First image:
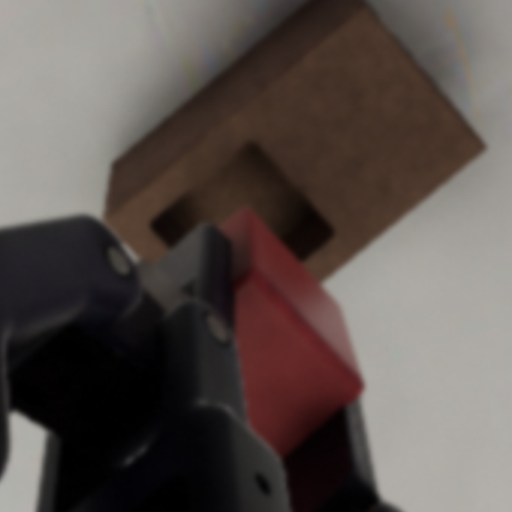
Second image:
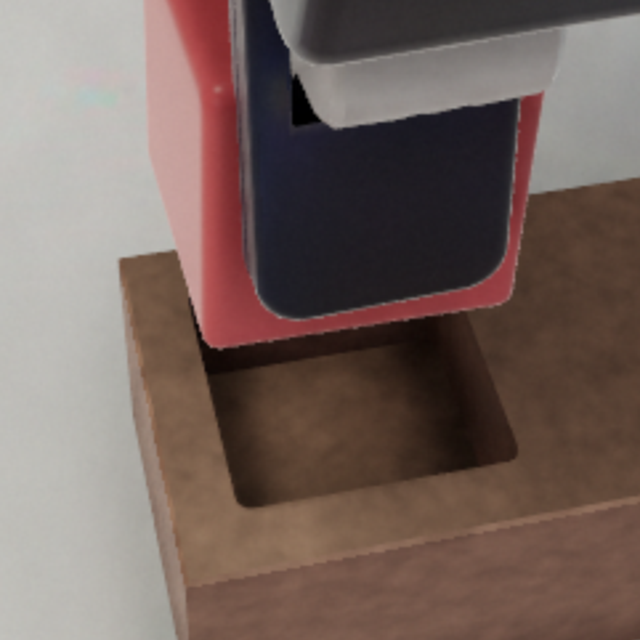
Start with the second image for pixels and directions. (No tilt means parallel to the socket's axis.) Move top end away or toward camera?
toward

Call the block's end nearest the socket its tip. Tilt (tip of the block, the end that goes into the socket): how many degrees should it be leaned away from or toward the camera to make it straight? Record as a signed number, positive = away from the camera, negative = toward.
5°

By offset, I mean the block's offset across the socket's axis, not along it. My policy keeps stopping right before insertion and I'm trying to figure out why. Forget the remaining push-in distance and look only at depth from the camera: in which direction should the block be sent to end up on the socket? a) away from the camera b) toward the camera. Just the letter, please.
a

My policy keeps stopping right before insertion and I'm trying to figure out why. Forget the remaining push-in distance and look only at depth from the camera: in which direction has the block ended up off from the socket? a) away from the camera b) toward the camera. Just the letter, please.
b

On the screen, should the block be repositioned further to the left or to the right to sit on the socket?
It should be repositioned further to the right.

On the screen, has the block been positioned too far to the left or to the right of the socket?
It has been positioned too far to the left.

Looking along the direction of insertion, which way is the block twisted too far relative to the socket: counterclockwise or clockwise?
counterclockwise

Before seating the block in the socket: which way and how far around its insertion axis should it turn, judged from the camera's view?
clockwise 2°

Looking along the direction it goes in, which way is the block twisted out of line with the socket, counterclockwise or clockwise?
It's twisted 2° counterclockwise out of line.
